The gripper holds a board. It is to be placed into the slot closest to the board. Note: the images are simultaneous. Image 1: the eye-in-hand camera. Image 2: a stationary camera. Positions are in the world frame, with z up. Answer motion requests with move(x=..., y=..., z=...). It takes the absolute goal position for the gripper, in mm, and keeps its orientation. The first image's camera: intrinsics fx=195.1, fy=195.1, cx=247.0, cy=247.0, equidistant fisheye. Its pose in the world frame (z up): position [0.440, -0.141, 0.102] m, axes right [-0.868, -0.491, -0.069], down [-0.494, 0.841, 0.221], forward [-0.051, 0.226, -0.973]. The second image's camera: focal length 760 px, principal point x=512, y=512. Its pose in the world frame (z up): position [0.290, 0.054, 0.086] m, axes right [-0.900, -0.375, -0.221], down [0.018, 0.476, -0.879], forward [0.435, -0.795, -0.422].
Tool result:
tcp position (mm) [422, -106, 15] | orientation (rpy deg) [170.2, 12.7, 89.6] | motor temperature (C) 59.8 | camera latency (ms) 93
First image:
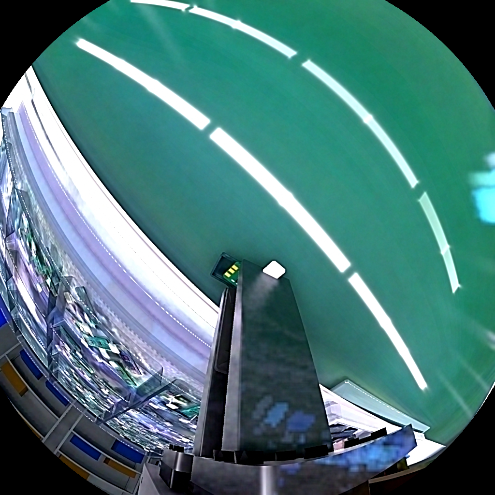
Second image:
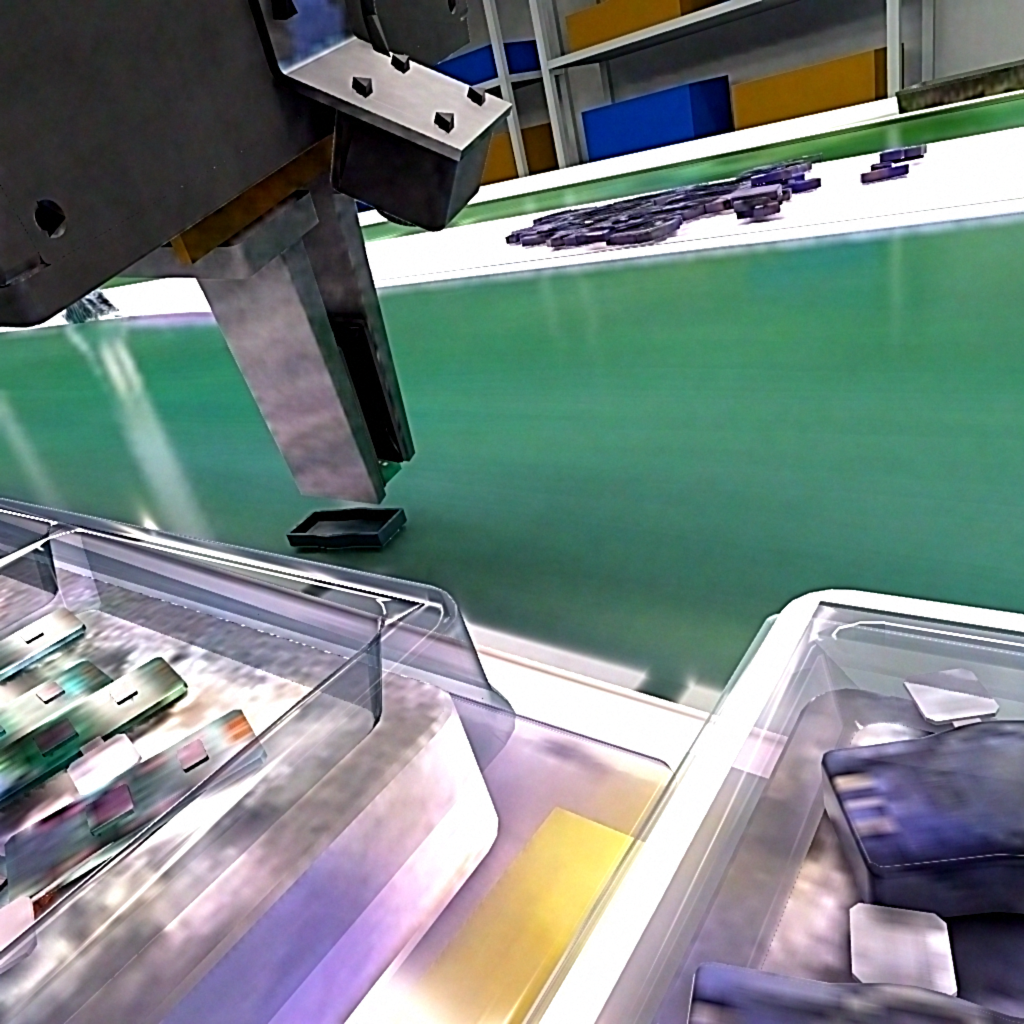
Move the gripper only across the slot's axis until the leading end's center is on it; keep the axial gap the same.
move(x=427, y=-100, z=15)
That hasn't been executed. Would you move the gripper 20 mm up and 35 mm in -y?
move(x=422, y=-141, z=35)
